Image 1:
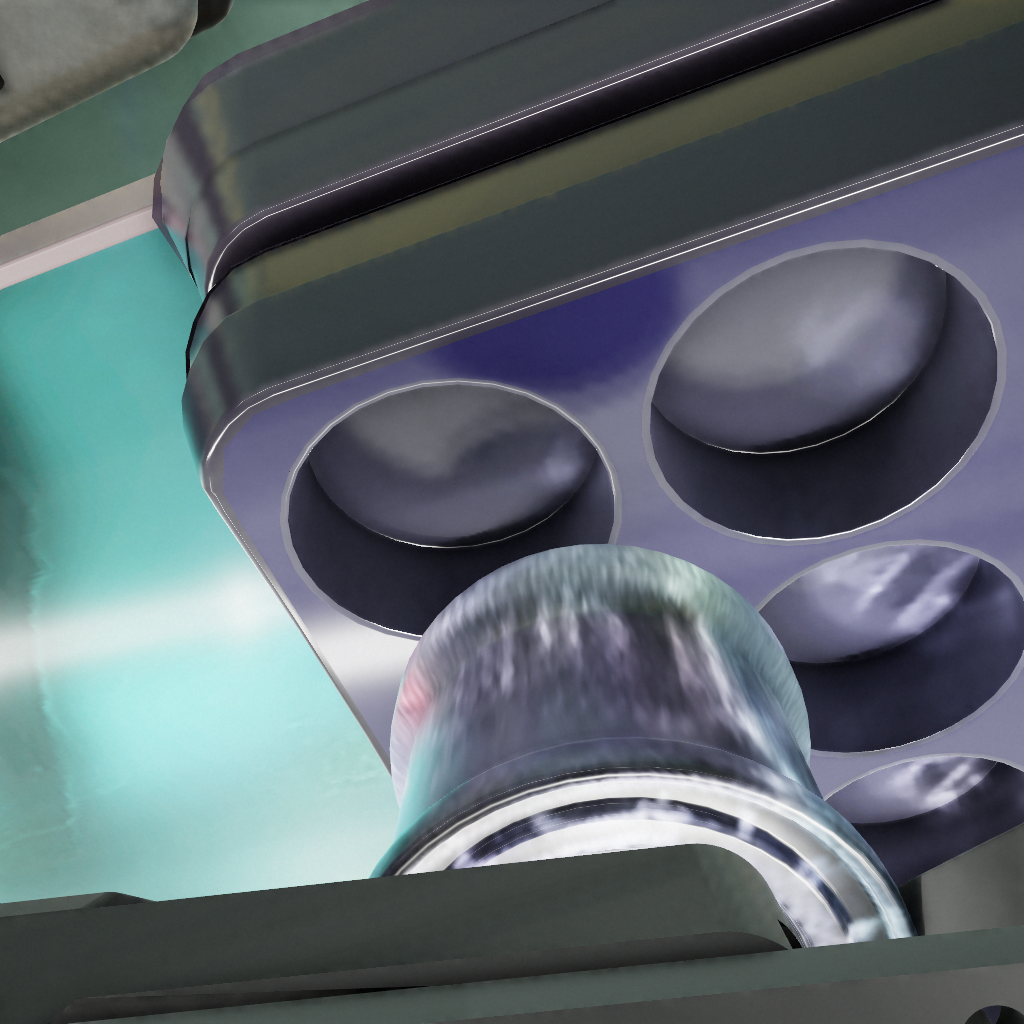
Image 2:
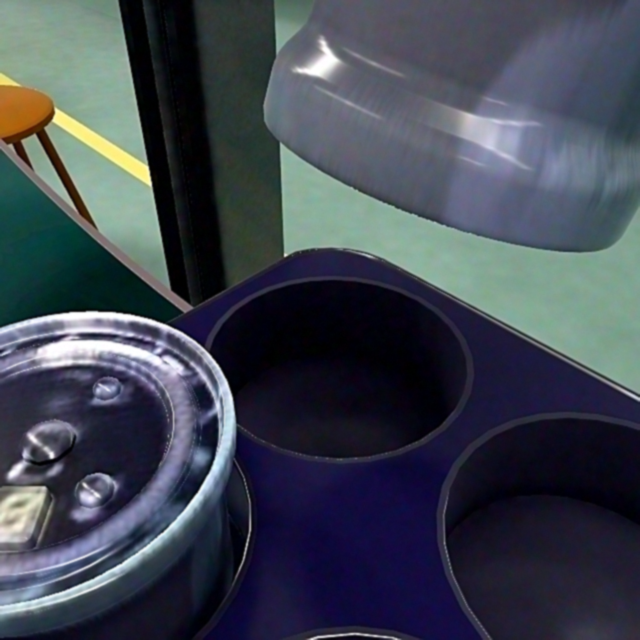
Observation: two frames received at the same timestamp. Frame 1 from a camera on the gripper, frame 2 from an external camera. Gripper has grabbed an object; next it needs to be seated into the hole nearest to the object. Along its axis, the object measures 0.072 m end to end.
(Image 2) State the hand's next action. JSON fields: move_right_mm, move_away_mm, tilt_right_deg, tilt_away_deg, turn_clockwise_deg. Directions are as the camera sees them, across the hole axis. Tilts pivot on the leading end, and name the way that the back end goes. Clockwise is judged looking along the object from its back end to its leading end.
{"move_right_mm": -20.3, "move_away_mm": 18.5, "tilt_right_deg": -15, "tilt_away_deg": -12, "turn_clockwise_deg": 0}
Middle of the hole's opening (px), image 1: (451, 520)
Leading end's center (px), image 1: (596, 728)
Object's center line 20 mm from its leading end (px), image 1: (603, 790)
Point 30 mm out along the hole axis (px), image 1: (449, 610)
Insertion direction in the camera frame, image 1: [-0.03, -0.61, 0.79]
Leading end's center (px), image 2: (439, 166)
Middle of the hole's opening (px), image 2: (336, 355)
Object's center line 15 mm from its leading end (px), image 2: (470, 88)
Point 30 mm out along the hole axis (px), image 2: (338, 270)
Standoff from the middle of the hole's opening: 69.9 mm
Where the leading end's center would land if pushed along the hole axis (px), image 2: (407, 410)
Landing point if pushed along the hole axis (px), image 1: (569, 489)
